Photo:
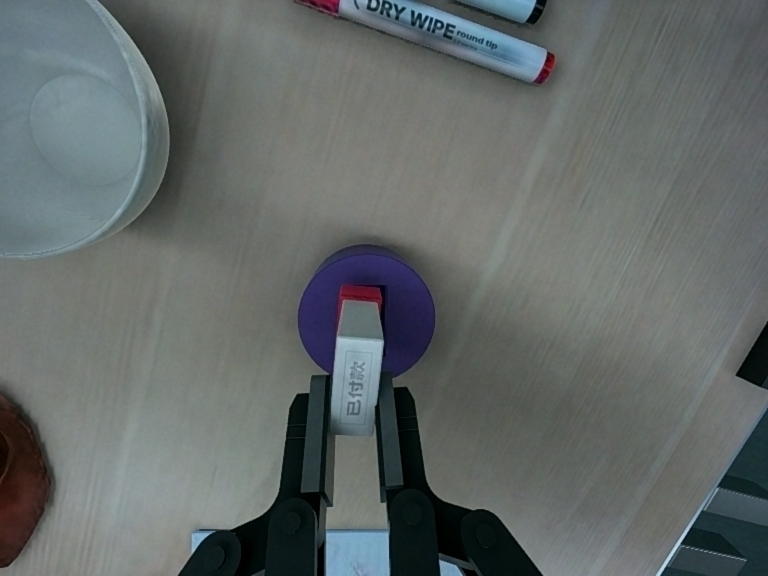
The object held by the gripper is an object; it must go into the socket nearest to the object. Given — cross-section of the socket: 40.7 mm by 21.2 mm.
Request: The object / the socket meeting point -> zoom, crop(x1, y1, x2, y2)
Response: crop(220, 230, 430, 440)
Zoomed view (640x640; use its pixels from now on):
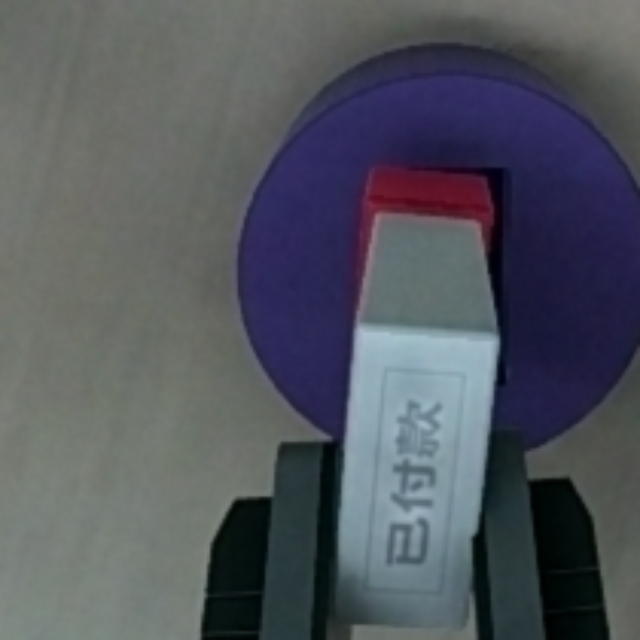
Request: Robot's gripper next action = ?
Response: Roll the object 6° counterclockwise, as seen from its rear end. Move the object 5 mm right and 5 mm to the far side. Then guide it straight in.
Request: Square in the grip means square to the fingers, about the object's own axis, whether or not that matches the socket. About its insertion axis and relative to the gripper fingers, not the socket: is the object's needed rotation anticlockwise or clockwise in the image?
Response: anticlockwise
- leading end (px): (418, 283)
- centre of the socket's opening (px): (449, 280)
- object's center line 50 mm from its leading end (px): (414, 416)
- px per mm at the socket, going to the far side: 5.4
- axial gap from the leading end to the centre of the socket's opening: 14 mm
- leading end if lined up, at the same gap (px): (452, 308)
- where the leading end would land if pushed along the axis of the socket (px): (418, 256)
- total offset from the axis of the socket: 7 mm
